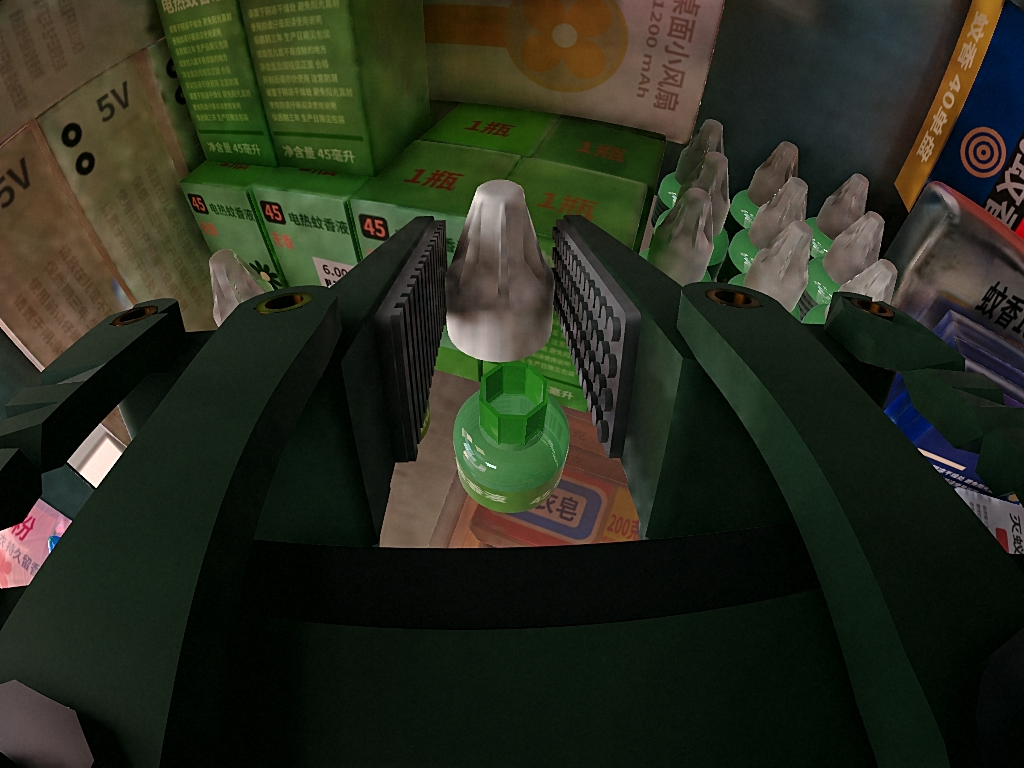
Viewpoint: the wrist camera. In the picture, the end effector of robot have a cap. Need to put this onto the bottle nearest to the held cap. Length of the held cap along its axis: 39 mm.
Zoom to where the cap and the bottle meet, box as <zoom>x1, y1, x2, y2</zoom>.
<zoom>320, 100, 680, 460</zoom>
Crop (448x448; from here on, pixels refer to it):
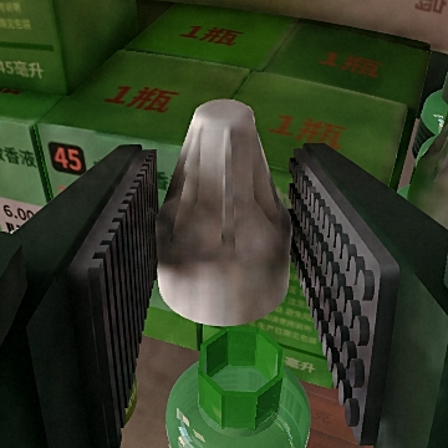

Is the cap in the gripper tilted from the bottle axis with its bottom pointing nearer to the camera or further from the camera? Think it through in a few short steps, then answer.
If it were straight, the cap would be seen about 42° from end-on
It's seen about 48° from end-on
Its upper end leans 48 - 42 = 6° further from the camera, so its bottom points nearer to the camera
=> Nearer

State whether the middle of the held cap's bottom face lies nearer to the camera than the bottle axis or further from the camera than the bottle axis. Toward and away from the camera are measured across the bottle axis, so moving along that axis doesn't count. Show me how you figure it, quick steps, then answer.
Bottom at (223, 280), bottle at (241, 360)
Gap along the axis ≈ 25.8 mm
Pushed straight on, it lands at (222, 351)
Its miss has a component of 8.6 px further from the camera
Scale that way ≈ 3.44 px/mm
Offset = 8.6 / 3.44 = 2.5 mm
=> Further
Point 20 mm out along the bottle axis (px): (243, 307)
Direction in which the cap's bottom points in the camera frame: [-0.02, 0.66, 0.75]
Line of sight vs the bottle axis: 34 deg
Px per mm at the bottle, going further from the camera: 3.5
